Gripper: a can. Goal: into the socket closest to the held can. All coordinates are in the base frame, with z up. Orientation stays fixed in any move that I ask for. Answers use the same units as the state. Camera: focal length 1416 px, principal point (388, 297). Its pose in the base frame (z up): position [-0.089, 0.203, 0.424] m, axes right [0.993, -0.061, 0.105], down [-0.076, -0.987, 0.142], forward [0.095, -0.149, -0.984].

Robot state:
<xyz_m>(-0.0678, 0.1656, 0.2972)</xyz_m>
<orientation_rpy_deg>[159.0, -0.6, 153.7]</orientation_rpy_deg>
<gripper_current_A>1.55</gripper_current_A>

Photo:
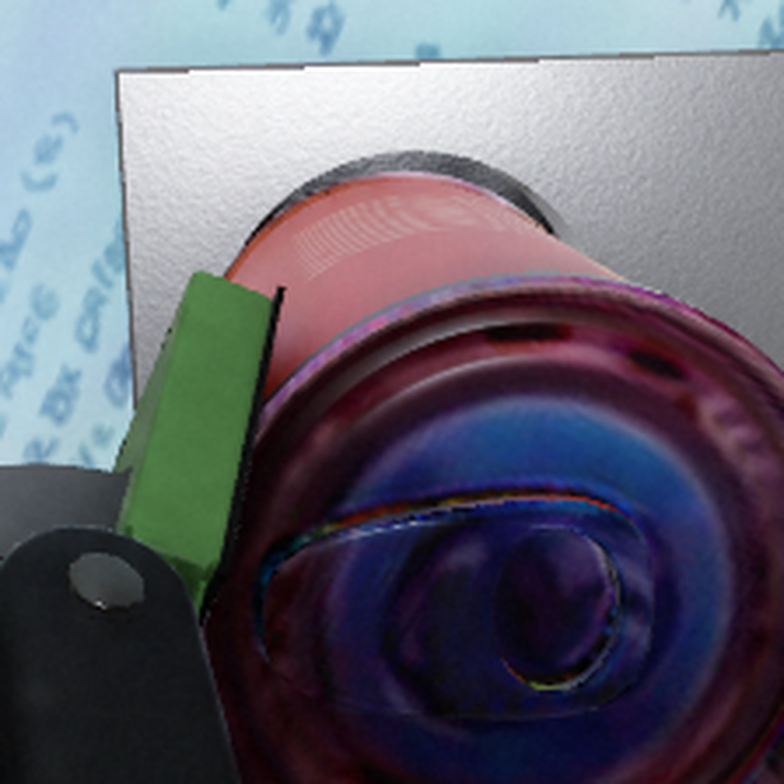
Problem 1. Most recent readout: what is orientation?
[159.0, -0.6, 153.7]

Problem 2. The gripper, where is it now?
(-0.0678, 0.1656, 0.2972)
